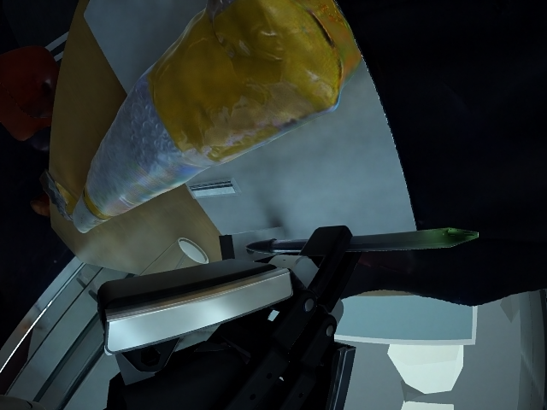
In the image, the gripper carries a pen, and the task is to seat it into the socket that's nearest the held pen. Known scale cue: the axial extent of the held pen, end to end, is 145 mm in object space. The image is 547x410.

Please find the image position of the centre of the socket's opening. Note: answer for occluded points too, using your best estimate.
(250, 249)
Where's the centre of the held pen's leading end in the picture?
(246, 246)
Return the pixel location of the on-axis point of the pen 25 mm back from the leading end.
(269, 246)
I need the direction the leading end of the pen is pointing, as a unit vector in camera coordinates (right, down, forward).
[-0.66, 0.14, 0.74]
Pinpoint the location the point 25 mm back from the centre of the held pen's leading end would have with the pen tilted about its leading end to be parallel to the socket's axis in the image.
(272, 245)
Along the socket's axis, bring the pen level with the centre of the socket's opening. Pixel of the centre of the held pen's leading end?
(242, 246)
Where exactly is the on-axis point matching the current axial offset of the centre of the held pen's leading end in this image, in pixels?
(254, 248)
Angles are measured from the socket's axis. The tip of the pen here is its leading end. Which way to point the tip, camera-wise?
Toward the camera.
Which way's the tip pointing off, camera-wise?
Away from the camera.
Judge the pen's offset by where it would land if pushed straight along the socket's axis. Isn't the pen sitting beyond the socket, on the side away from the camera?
No
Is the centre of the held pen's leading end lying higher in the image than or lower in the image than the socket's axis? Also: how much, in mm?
2.0 mm higher
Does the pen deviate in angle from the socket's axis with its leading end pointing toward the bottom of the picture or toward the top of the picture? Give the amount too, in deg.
1 degree up
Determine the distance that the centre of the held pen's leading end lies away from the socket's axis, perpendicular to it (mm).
8.0
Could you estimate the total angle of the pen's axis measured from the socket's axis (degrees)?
7
